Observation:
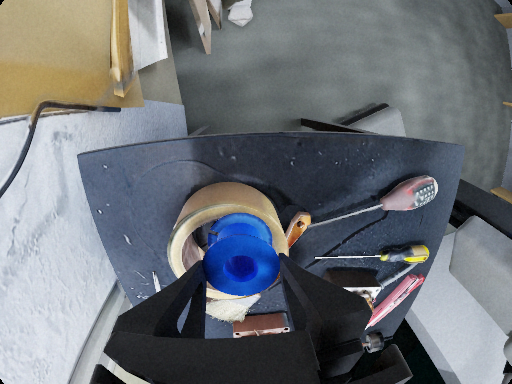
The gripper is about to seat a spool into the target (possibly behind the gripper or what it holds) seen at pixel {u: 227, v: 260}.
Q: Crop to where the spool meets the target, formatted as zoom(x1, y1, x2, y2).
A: zoom(180, 120, 410, 350)
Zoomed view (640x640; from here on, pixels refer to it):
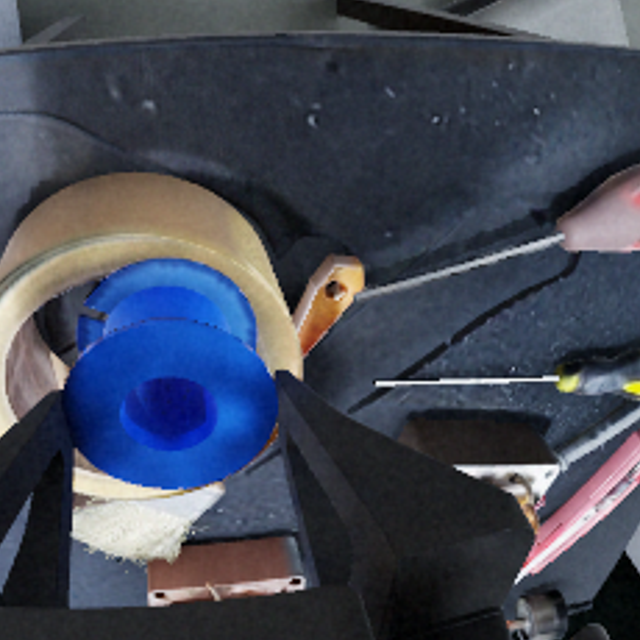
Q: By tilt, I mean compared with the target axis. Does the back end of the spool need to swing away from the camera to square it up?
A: Yes
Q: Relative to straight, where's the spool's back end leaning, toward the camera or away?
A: It's leaning toward the camera.
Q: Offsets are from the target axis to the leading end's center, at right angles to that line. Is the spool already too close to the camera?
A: Yes
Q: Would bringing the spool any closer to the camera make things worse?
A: Yes
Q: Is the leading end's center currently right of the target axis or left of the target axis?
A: Right
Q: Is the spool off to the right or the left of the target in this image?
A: The right
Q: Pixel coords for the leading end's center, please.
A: [166, 338]
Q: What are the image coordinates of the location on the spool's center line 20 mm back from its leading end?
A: [167, 380]
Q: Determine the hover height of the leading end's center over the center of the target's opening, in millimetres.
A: 3.6
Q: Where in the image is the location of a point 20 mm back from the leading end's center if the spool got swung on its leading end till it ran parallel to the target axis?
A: [169, 383]
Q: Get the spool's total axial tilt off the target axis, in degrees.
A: 3
